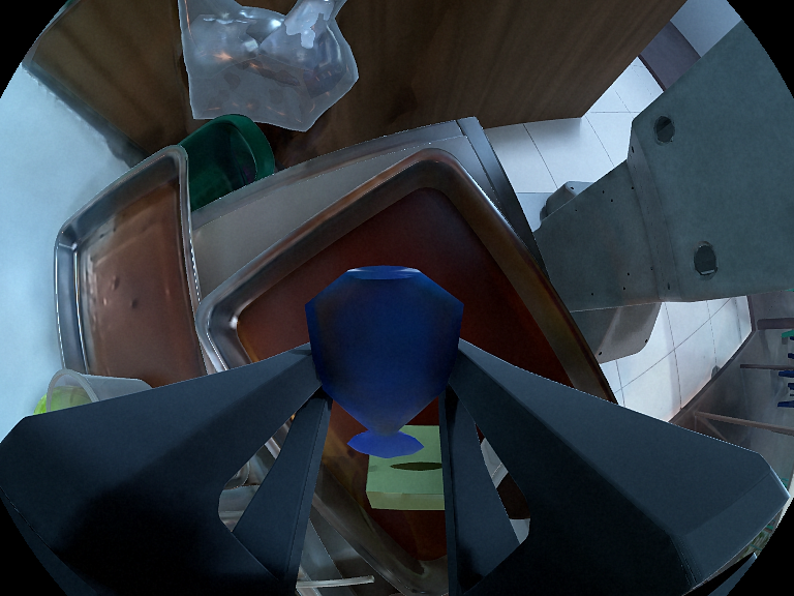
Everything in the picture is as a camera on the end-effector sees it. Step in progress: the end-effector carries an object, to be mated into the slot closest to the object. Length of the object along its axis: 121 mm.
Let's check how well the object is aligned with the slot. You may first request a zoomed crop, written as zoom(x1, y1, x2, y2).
zoom(190, 220, 530, 560)
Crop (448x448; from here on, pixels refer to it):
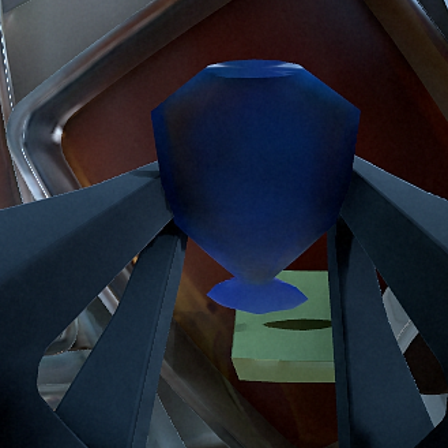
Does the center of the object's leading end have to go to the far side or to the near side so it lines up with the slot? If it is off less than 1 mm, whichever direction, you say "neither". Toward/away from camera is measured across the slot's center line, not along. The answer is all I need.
far side
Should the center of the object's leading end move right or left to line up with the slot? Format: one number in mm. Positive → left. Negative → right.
-18.6
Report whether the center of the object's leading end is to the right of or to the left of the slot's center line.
left
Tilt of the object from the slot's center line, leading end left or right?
left
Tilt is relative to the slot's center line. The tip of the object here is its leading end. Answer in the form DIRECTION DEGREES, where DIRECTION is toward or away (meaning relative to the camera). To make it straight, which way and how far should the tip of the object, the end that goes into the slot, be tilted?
toward 9.1
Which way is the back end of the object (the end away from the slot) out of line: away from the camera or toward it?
Toward it
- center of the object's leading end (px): (257, 310)
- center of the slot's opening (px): (303, 324)
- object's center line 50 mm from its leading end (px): (257, 273)
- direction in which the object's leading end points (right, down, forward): [-0.03, 0.66, 0.76]
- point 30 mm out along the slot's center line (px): (308, 299)
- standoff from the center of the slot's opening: 28.5 mm
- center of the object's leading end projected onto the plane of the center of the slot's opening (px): (259, 332)
